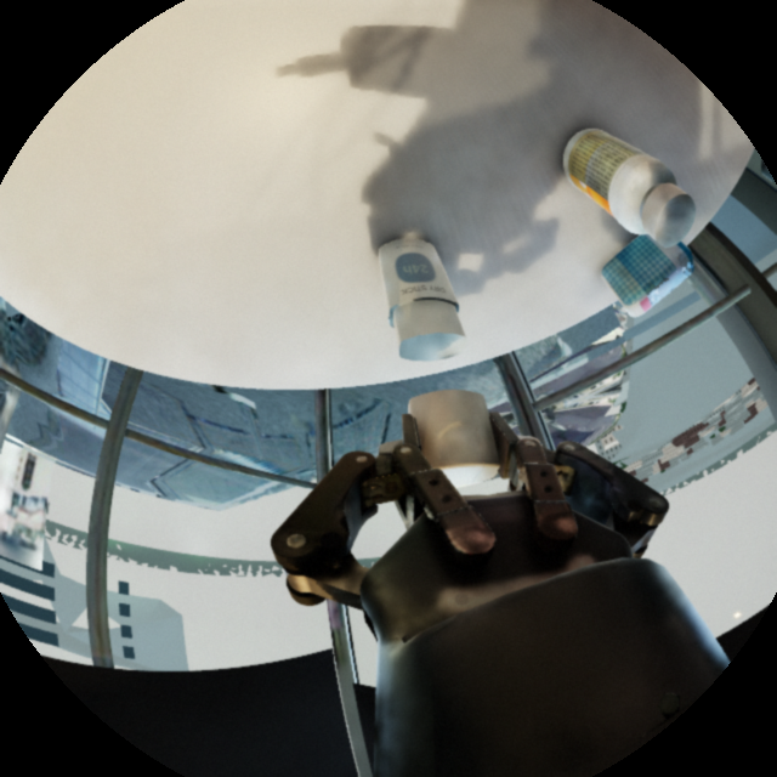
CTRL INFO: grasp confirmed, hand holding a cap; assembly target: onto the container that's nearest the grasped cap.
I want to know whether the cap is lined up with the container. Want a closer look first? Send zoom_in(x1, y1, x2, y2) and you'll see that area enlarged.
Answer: zoom_in(280, 270, 540, 530)
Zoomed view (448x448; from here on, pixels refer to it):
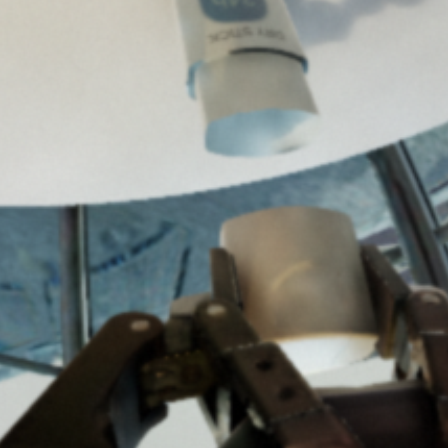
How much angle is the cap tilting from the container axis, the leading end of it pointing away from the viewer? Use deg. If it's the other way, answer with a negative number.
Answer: 6.8
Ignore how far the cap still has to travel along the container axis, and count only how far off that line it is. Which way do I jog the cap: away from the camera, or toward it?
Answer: toward
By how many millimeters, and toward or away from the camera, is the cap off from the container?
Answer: 20 mm away from the camera.
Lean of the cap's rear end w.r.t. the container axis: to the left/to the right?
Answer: Left
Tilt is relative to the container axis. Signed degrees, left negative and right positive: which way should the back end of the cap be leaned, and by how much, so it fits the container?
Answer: +3.1°
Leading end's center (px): (285, 232)
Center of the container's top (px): (263, 134)
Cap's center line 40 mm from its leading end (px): (302, 340)
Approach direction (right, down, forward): [-0.11, -0.84, 0.53]
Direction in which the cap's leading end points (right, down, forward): [-0.03, -0.79, 0.61]
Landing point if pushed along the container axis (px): (269, 167)
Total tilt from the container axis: 7.5 degrees
